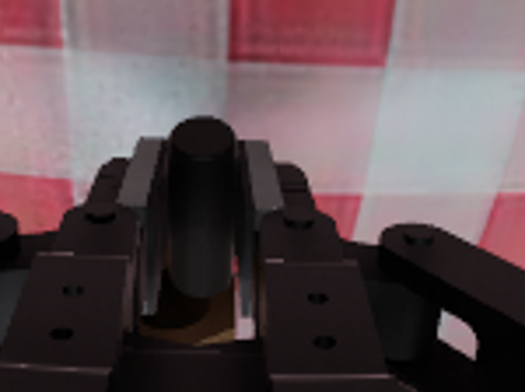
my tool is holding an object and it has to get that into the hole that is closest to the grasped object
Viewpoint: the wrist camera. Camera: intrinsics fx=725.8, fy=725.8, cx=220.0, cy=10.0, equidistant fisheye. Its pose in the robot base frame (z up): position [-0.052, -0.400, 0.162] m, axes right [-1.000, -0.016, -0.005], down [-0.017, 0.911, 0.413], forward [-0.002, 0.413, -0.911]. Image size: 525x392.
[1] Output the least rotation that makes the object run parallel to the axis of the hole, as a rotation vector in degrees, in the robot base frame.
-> [5, 0, 0]

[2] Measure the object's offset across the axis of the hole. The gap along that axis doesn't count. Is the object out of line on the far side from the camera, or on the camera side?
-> On the far side from the camera, 3 mm.

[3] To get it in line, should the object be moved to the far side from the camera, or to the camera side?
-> To the camera side, 3 mm.
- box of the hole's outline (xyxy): [126, 268, 212, 329]
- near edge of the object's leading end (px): (202, 297)

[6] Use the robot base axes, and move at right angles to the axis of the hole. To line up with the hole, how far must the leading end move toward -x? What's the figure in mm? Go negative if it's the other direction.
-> -7

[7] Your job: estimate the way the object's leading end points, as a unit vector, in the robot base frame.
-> [0.01, 1.00, -0.09]
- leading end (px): (201, 272)

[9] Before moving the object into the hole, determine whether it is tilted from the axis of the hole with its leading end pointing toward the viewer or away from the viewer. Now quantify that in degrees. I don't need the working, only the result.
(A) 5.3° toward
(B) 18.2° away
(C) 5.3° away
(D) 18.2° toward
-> C

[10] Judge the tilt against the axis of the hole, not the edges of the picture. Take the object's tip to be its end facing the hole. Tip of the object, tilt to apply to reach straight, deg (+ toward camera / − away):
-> 5.3°
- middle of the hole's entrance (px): (169, 297)
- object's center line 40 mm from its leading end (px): (202, 145)

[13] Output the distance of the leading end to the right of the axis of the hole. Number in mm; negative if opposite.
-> 8

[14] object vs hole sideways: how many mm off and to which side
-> 8 mm, right

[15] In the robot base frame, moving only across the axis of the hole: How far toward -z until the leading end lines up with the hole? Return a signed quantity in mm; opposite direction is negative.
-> -3
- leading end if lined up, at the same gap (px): (169, 282)
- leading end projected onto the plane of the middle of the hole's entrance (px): (201, 288)
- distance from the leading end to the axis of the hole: 8 mm
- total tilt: 5.3°
